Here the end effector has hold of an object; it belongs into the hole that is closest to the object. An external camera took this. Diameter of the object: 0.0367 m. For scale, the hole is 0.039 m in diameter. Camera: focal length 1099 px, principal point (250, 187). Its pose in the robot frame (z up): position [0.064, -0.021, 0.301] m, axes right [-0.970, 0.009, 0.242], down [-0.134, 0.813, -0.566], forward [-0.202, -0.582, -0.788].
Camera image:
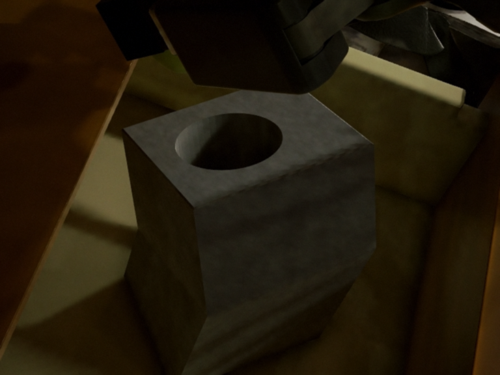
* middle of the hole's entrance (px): (228, 140)
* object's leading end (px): (184, 70)
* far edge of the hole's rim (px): (225, 113)
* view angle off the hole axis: 59°
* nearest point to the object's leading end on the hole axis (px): (222, 76)
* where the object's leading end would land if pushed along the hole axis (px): (193, 134)

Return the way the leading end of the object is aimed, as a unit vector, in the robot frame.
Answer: [-0.30, 0.34, -0.89]

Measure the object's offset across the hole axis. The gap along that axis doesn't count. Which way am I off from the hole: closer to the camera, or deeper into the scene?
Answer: Deeper into the scene.

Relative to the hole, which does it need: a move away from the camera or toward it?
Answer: toward

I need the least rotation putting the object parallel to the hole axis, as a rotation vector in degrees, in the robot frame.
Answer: [0, 0, 0]

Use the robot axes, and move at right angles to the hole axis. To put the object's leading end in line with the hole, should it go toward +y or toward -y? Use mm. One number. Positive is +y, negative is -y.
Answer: 5.4
